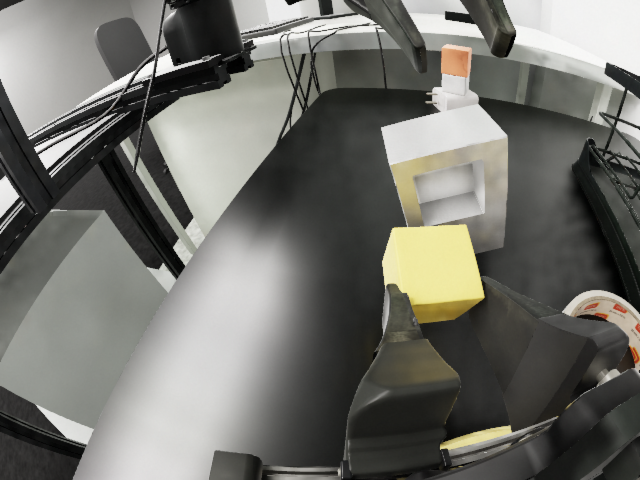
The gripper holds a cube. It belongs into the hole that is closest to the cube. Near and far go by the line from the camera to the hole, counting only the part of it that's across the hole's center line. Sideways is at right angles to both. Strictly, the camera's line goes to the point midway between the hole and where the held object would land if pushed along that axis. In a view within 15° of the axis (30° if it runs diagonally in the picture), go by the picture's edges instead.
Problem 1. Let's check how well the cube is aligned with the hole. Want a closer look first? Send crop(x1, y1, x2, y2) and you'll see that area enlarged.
crop(310, 110, 560, 360)
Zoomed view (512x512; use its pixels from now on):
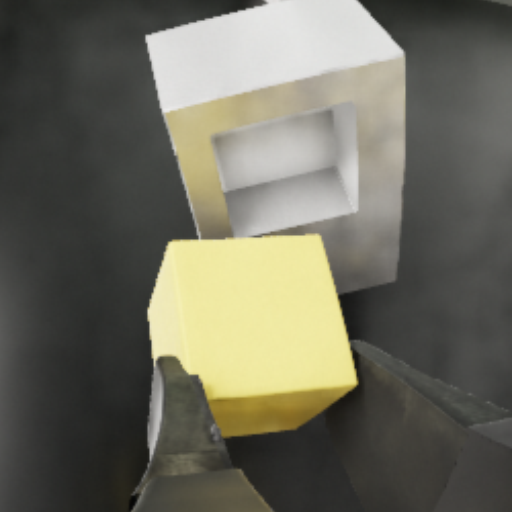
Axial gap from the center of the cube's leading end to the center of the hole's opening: 25.6 mm
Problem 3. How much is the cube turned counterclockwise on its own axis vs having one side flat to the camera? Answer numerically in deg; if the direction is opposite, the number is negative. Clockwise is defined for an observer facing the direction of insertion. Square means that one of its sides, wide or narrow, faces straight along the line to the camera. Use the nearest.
-20
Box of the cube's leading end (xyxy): [146, 232, 322, 309]
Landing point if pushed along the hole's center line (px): [212, 201]
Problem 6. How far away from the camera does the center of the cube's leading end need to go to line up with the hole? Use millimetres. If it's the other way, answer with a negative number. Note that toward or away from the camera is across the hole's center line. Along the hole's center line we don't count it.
-0.5
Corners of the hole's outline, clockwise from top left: [208, 134], [355, 99], [359, 211], [233, 240]
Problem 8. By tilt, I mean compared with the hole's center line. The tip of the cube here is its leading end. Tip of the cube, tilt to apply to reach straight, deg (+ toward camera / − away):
-15°
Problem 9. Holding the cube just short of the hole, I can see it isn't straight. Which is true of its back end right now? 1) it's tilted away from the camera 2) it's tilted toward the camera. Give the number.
1
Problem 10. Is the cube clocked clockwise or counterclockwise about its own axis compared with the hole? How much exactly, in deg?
20° clockwise
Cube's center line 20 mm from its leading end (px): [244, 355]
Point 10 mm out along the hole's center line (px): [301, 200]
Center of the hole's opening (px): [291, 174]
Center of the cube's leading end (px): [228, 274]
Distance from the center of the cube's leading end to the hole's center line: 22.0 mm
